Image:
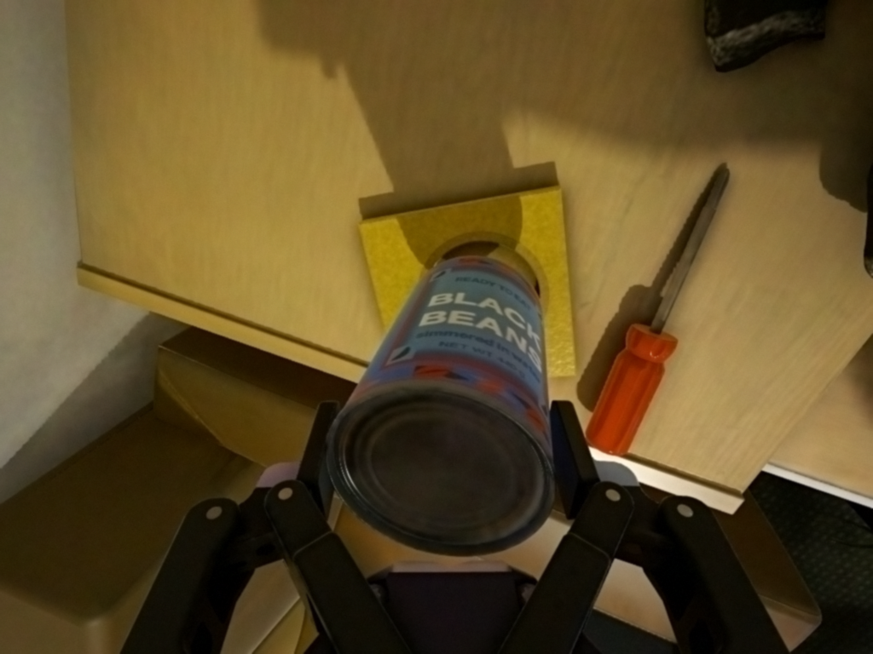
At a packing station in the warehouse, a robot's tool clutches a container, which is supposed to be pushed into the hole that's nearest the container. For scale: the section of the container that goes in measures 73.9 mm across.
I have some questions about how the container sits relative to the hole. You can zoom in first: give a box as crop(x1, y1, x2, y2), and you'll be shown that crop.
crop(270, 160, 720, 610)
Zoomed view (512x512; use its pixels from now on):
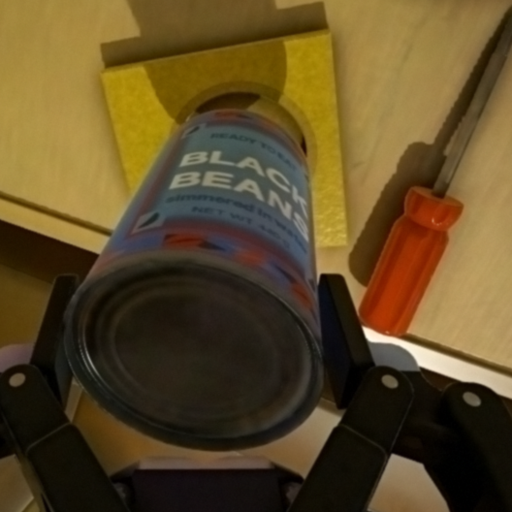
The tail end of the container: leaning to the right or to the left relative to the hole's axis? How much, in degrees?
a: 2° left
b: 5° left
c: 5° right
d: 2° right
d
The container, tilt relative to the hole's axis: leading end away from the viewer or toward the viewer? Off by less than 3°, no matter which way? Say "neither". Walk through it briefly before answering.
Leading end at [231, 182]
50 mm back along its center line: [217, 240]
If it were straight, that would be at [216, 229]
The difference has a component of 10.4 px away from the viewer
At about 2.25 px/mm, that's 10.4 / 2.25 = 4.6 mm
Its tail end leans asin(4.6 / 50) = 5° that way, so its leading end points toward the viewer
Final answer: toward
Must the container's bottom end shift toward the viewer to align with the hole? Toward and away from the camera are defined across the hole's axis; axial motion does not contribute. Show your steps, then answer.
Leading end at [231, 182], hole at [240, 156]
Gap along the axis ≈ 50.3 mm
Pushed straight in, it lands at [242, 149]
Its miss has a component of 7.1 px toward the viewer
Scale that way ≈ 1.66 px/mm
Offset = 7.1 / 1.66 = 4.3 mm
Final answer: no
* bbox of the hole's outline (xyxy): [177, 92, 306, 215]
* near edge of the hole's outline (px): [260, 94]
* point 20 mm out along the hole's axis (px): [236, 168]
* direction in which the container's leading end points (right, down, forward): [0.19, -0.47, 0.86]
